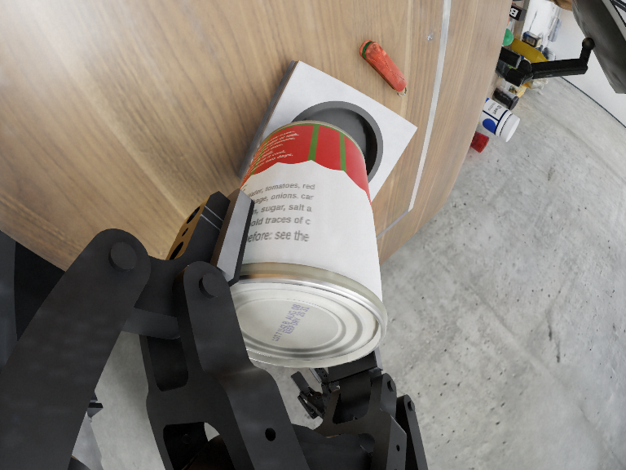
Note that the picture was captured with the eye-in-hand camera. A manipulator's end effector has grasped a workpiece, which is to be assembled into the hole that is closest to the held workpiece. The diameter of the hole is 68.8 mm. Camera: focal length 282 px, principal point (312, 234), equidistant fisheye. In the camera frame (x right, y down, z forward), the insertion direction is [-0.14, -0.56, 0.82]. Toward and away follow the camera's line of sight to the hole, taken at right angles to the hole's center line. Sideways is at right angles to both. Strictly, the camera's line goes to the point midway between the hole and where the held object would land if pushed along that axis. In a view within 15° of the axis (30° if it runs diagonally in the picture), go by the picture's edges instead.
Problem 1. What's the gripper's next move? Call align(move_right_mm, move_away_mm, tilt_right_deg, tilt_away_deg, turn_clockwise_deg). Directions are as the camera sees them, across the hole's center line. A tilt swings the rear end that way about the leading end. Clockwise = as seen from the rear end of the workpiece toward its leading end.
align(19.8, 12.2, 15, -4, 0)
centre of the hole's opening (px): (333, 153)
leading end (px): (309, 172)
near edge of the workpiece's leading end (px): (281, 125)
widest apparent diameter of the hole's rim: 93 px
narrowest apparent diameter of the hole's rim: 85 px
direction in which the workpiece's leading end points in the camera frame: [0.07, -0.70, 0.71]
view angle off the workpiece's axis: 32 deg
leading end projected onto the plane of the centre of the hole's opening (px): (302, 152)
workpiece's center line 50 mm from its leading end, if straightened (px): (324, 214)
